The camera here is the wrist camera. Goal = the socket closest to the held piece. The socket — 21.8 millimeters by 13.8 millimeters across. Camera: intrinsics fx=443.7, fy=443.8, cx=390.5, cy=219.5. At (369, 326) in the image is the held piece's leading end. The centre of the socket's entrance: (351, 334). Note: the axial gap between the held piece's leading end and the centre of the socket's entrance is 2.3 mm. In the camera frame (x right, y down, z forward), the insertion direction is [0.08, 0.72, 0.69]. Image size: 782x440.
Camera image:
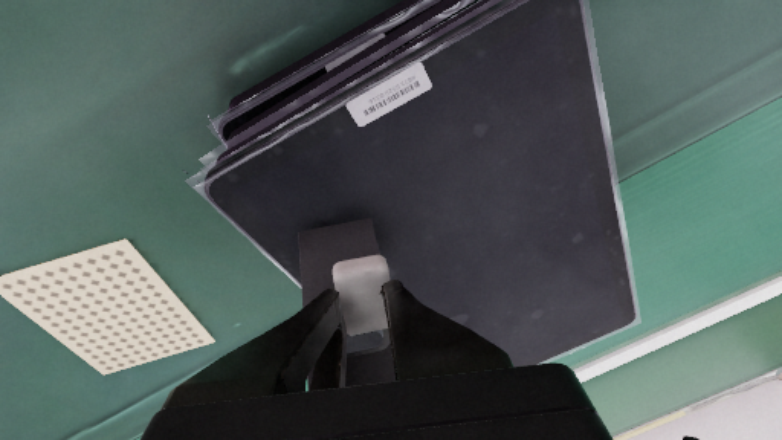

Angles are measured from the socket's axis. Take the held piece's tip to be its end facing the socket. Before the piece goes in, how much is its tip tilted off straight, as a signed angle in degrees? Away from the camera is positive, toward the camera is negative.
-18.1°
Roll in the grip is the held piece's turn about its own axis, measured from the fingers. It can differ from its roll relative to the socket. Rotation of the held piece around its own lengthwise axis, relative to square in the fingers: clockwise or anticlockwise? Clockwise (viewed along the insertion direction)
anticlockwise
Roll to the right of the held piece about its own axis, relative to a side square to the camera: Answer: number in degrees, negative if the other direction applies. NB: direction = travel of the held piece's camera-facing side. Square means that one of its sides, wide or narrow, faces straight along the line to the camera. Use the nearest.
1.5
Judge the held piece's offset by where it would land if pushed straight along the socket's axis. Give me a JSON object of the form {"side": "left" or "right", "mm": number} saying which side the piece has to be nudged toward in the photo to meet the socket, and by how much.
{"side": "left", "mm": 7}
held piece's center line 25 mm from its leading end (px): (359, 264)
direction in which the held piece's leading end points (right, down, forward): [0.11, 0.90, 0.43]
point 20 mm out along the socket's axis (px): (342, 300)
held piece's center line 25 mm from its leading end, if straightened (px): (360, 281)
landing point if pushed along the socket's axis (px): (370, 329)
